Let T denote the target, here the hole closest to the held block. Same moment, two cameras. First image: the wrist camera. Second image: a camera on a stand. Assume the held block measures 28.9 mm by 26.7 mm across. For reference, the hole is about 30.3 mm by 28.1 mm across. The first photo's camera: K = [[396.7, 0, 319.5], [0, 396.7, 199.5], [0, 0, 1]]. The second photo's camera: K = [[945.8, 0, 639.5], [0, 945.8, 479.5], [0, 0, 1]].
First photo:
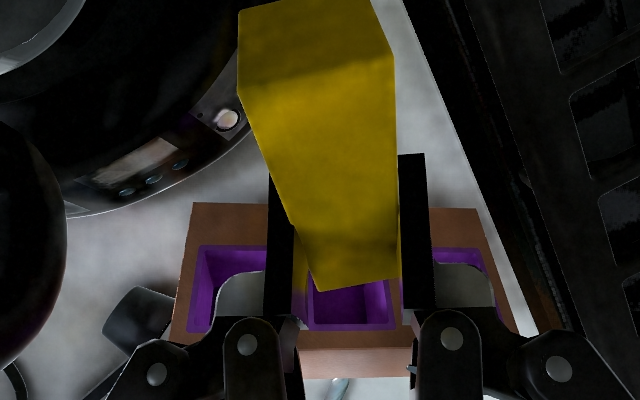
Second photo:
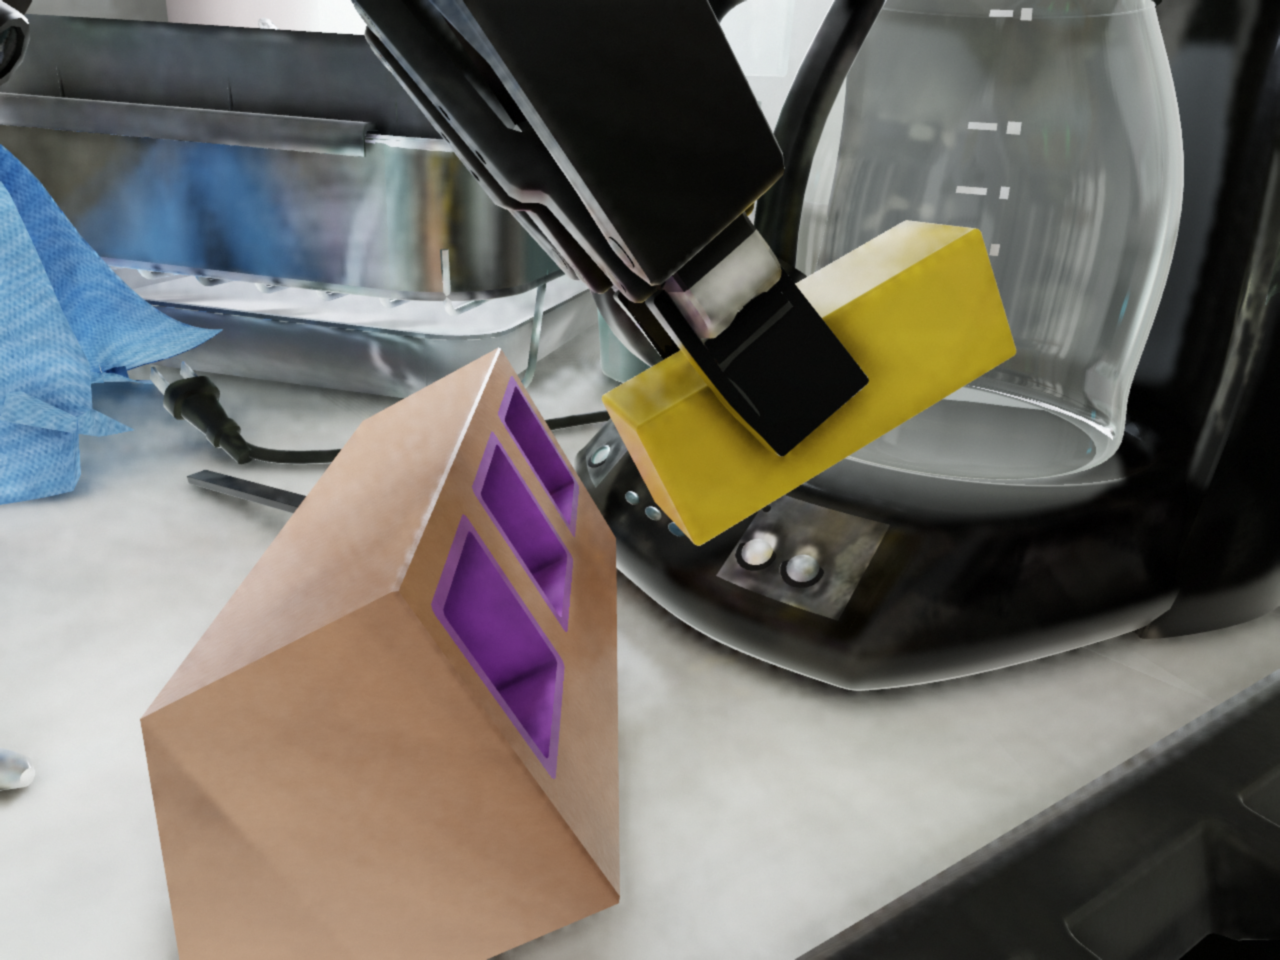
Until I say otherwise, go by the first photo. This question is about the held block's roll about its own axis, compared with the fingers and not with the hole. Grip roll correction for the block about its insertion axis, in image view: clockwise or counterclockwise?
clockwise

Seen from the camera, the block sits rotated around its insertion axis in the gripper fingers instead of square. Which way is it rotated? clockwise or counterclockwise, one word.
counterclockwise

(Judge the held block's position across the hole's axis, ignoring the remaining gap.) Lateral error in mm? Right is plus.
-3.4 mm

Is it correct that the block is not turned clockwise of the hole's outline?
Yes

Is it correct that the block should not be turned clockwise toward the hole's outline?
No

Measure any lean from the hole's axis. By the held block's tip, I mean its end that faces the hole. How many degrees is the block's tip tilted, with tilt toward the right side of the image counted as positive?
15°
